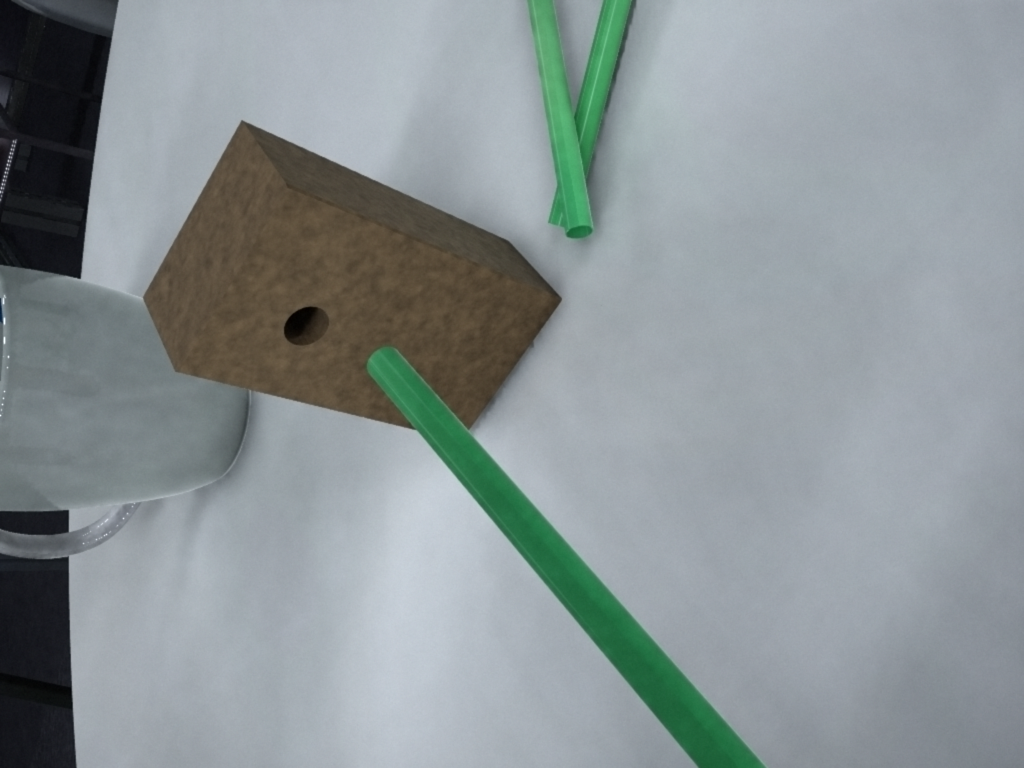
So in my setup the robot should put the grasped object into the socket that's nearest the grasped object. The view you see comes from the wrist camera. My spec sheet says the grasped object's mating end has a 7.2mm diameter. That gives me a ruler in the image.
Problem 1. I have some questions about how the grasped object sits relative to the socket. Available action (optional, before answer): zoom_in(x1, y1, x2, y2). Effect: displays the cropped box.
zoom_in(150, 60, 580, 490)
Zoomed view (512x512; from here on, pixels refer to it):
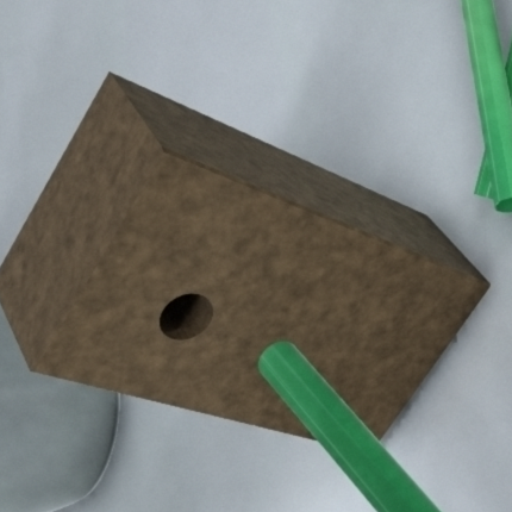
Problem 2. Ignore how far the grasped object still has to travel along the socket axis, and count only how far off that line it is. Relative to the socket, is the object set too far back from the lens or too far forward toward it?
Too far forward toward the lens, 18.3 mm.
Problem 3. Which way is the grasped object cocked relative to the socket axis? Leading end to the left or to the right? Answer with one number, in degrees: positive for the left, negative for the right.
5
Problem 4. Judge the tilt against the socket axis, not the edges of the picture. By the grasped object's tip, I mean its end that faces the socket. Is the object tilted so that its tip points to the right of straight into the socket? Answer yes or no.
no
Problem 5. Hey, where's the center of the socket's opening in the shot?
[186, 317]
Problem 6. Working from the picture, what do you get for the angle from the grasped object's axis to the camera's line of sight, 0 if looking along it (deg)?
46 degrees
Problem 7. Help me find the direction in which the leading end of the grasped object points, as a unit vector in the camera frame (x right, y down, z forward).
[-0.55, -0.56, 0.62]
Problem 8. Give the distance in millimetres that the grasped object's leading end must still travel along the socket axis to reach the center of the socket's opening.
42.7 mm
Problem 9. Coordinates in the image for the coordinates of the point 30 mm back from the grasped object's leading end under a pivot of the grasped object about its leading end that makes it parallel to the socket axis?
[354, 474]
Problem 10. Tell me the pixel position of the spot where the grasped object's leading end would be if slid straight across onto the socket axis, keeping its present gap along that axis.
[268, 451]
